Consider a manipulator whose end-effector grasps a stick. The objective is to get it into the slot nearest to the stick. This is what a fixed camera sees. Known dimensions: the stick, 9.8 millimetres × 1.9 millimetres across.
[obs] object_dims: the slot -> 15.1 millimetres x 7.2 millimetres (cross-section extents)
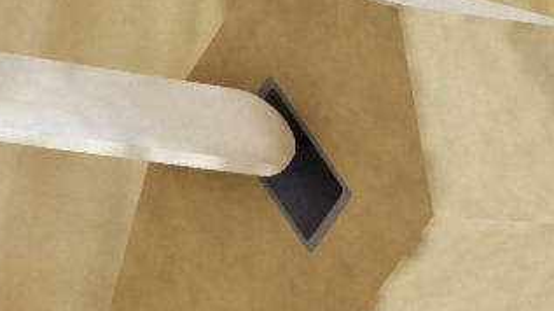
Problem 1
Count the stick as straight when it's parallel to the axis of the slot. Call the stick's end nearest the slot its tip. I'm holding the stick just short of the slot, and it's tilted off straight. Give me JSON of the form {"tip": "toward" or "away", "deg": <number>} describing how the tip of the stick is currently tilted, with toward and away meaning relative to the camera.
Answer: {"tip": "toward", "deg": 5}

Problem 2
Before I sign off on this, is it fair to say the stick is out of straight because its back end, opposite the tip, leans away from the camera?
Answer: Yes

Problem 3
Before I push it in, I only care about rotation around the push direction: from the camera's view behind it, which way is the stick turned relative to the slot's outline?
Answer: Clockwise

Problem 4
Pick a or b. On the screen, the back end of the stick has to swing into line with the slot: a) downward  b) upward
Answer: a

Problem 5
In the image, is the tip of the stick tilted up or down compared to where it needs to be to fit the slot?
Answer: down

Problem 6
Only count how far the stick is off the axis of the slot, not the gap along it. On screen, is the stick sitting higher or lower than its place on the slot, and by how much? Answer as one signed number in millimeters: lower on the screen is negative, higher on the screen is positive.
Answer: +2.5 mm

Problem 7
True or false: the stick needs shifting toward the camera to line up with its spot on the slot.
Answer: False

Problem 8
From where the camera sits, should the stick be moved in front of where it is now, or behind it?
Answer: behind
